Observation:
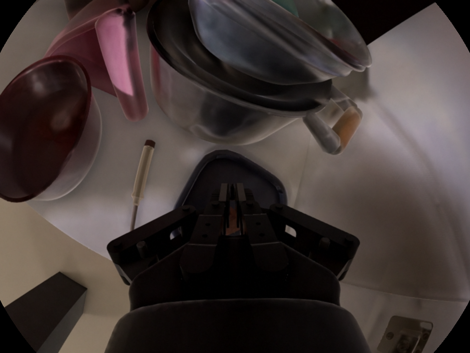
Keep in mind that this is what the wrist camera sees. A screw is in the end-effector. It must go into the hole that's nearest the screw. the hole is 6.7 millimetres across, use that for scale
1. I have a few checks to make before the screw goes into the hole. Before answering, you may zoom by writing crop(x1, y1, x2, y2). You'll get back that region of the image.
crop(170, 170, 270, 270)
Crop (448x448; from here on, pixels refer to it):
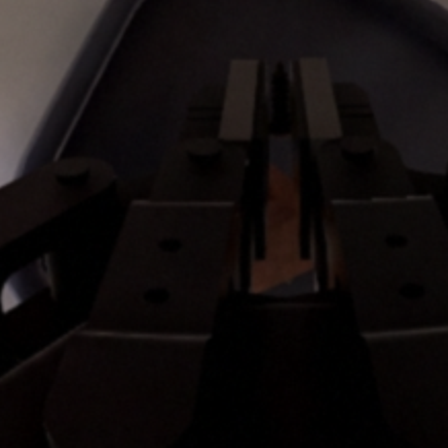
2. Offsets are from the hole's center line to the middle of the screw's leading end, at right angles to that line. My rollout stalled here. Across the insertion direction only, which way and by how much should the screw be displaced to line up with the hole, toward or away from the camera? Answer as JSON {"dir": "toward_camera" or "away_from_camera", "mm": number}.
{"dir": "away_from_camera", "mm": 2.7}
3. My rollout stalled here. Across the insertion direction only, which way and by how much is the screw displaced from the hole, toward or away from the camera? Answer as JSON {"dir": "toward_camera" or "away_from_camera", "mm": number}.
{"dir": "toward_camera", "mm": 2.7}
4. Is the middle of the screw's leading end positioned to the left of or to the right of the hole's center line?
Right
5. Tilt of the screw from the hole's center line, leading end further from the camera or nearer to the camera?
Nearer
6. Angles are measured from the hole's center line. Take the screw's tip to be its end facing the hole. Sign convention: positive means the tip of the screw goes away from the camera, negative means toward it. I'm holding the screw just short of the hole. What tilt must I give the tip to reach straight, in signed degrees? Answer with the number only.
15
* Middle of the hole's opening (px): (265, 191)
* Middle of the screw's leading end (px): (280, 134)
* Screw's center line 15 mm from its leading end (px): (279, 59)
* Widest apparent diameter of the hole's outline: 33 px
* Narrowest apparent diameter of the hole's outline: 19 px
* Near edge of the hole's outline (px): (265, 201)
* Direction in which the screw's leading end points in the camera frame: [0.01, 0.99, 0.15]
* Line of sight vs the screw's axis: 74°
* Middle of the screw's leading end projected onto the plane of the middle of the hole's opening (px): (280, 199)
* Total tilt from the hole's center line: 15°
